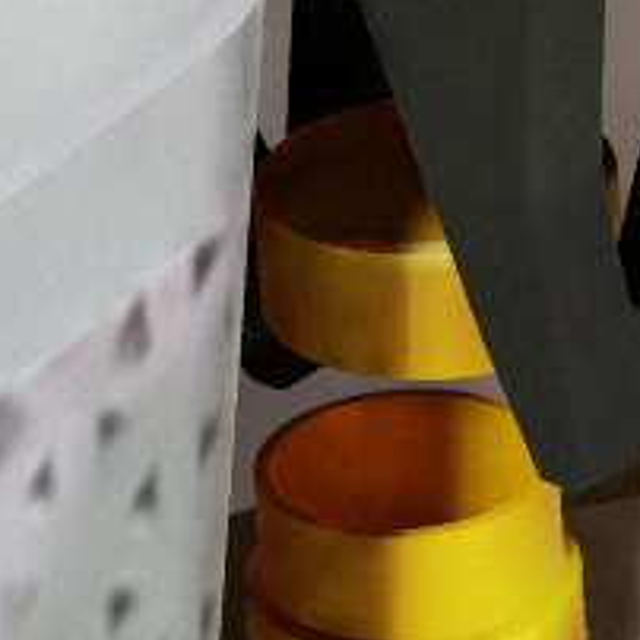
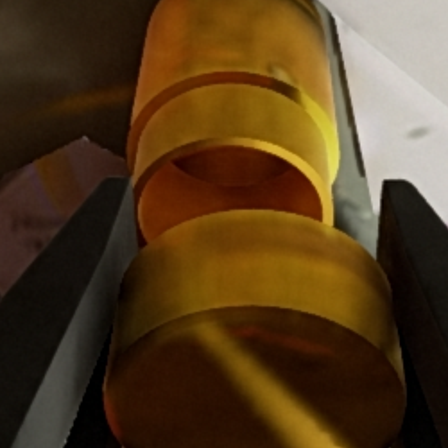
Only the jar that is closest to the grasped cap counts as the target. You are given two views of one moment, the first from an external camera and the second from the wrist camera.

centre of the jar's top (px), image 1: [405, 460]
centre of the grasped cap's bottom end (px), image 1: [442, 292]
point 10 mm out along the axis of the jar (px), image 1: [398, 352]
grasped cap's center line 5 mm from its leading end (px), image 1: [438, 236]
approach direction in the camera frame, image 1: [0.12, 0.87, 0.48]
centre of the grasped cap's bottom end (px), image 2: [255, 310]
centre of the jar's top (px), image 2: [230, 216]
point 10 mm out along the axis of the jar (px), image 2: [228, 285]
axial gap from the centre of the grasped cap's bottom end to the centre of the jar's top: 15.2 mm
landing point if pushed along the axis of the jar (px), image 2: [255, 202]
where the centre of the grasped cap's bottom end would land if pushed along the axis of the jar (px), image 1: [451, 459]
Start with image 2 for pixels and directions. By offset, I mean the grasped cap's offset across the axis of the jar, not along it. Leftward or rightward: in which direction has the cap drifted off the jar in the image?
Rightward
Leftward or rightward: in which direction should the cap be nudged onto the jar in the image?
Leftward
